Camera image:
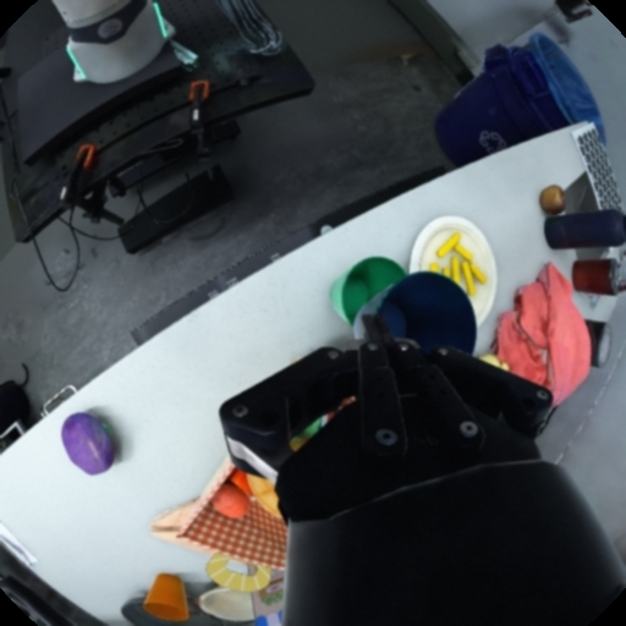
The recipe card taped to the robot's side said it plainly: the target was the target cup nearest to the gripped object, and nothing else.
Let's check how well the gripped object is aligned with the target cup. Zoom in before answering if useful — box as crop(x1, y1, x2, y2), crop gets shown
crop(270, 240, 470, 440)
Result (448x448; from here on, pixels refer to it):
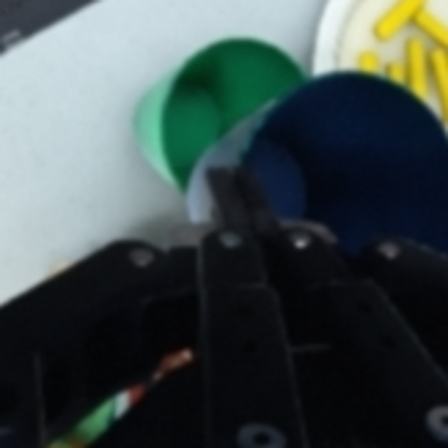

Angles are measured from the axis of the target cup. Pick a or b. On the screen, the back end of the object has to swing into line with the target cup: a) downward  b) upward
a

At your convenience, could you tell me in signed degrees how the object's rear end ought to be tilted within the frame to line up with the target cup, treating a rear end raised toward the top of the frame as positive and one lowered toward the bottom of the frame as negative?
-4°

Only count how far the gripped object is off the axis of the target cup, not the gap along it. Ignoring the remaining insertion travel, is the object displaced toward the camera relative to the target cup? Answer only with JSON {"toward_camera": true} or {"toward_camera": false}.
{"toward_camera": true}

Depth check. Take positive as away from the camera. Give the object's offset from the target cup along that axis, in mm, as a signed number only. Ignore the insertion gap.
-5.1

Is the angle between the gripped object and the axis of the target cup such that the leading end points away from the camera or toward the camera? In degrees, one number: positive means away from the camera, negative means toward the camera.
6

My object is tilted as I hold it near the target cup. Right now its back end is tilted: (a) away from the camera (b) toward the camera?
b

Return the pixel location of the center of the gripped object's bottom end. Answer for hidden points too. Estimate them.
[249, 197]

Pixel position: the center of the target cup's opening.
[246, 128]

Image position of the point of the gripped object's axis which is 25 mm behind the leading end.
[275, 200]

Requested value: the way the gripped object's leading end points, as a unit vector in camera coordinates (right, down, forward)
[-0.15, 0.00, 0.99]

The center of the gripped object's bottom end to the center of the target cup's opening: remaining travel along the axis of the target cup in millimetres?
Can't tell exactly from this far: probably 0 to 29 mm. A closer look would settle it.

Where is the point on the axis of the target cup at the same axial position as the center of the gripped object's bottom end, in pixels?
[272, 130]

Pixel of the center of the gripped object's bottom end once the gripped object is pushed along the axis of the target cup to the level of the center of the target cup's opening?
[224, 189]

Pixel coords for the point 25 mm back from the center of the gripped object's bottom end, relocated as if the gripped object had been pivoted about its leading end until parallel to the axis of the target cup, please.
[280, 206]
